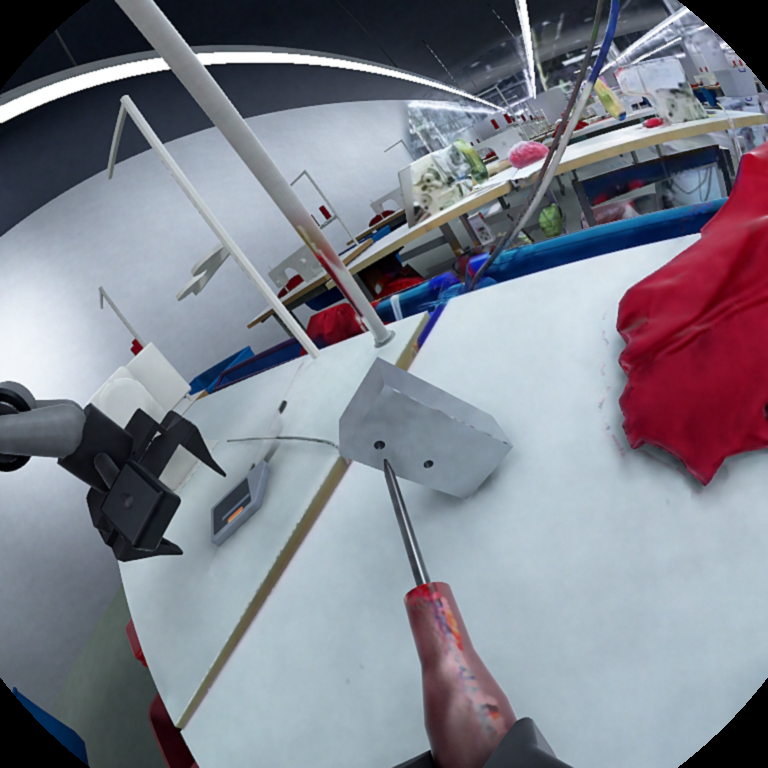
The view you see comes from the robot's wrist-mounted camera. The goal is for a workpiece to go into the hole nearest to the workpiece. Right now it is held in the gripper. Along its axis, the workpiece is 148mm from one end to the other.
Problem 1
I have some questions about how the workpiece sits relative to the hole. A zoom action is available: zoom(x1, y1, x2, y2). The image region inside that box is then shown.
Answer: zoom(340, 440, 440, 540)
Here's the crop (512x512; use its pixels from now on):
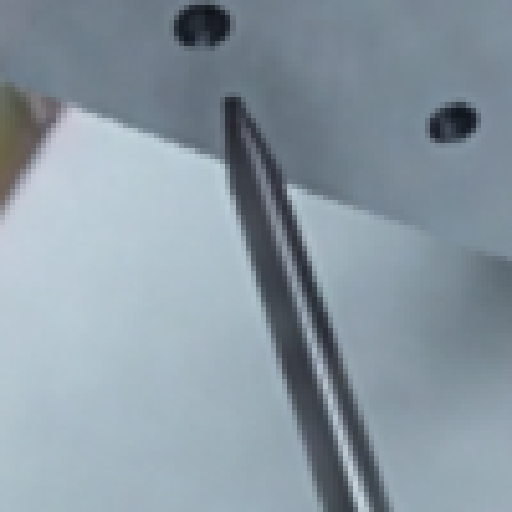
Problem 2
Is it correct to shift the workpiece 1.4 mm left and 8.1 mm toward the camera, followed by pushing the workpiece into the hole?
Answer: Not yet. Tilt the workpiece's tail end 3 degrees left and 4 degrees away from the camera, pivoting on its leading end. Then make that move, and guide it straight in.
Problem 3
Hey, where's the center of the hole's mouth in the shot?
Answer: x=202, y=26
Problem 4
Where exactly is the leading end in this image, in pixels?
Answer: x=232, y=103
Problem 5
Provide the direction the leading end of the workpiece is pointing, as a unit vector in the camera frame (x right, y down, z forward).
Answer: [-0.17, -0.38, 0.91]
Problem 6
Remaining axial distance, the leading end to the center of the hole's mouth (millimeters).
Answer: 2.2 mm
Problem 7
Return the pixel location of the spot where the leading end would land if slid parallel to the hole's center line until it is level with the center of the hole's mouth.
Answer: x=229, y=89
